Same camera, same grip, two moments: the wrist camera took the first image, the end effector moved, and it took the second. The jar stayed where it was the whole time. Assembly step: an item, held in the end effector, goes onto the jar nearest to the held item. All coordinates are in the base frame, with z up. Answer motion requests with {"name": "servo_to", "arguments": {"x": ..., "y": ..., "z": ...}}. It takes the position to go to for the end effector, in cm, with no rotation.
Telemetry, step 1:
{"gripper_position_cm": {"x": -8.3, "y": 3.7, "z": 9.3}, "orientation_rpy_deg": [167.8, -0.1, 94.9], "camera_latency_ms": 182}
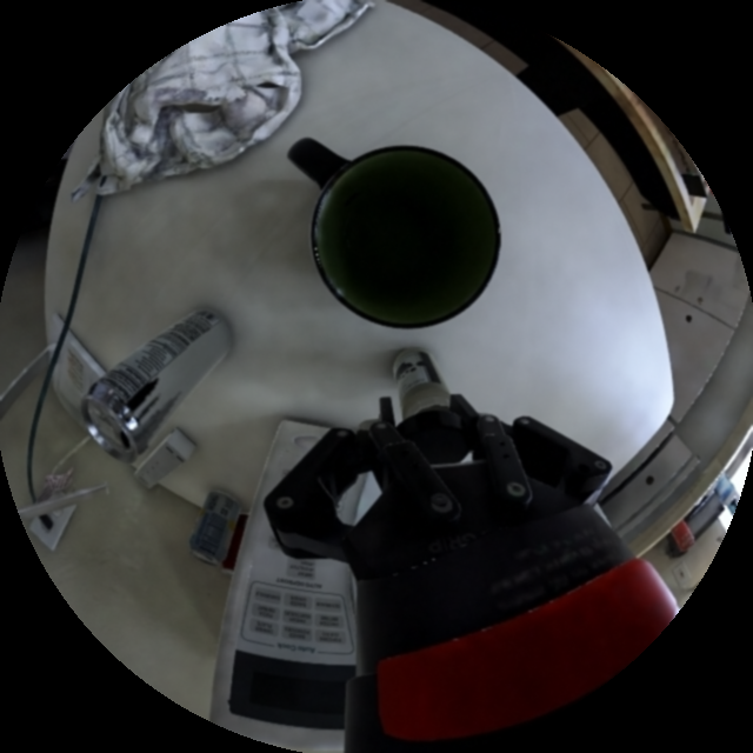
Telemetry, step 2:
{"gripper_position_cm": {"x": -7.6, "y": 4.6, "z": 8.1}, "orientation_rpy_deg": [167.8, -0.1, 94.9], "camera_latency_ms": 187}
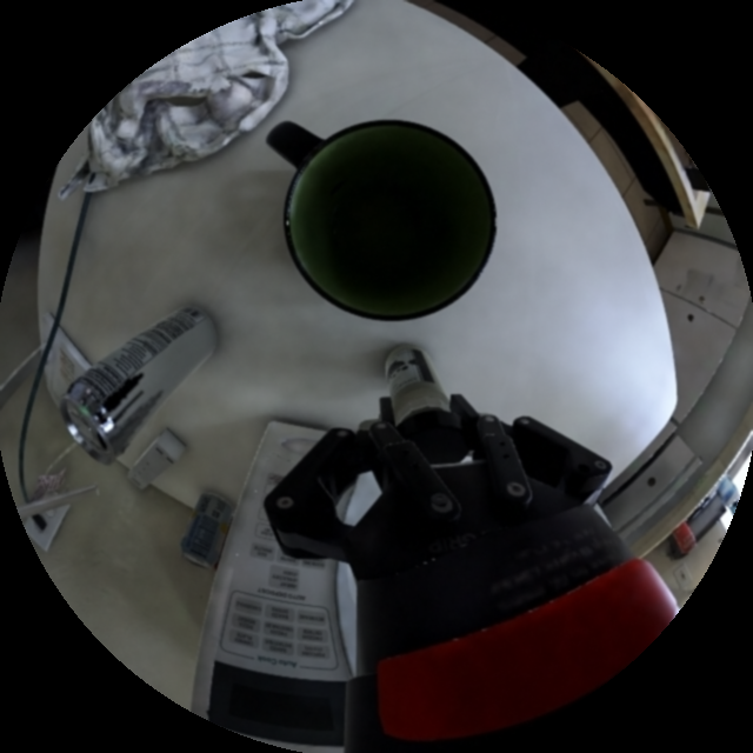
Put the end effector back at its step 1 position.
{"name": "servo_to", "arguments": {"x": -8.3, "y": 3.7, "z": 9.3}}
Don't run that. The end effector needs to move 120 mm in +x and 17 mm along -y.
{"name": "servo_to", "arguments": {"x": 4.4, "y": 2.9, "z": 8.1}}
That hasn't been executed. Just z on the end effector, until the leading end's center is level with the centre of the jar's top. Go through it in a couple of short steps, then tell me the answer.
Now at {"x": -7.6, "y": 4.6, "z": 8.1}
Move by {"x": 0.0, "y": 0.0, "z": -2.1}
x: -7.6 + 0.0 = -7.6
y: 4.6 + 0.0 = 4.6
z: 8.1 - 2.1 = 6.0
Answer: {"name": "servo_to", "arguments": {"x": -7.6, "y": 4.6, "z": 6.0}}
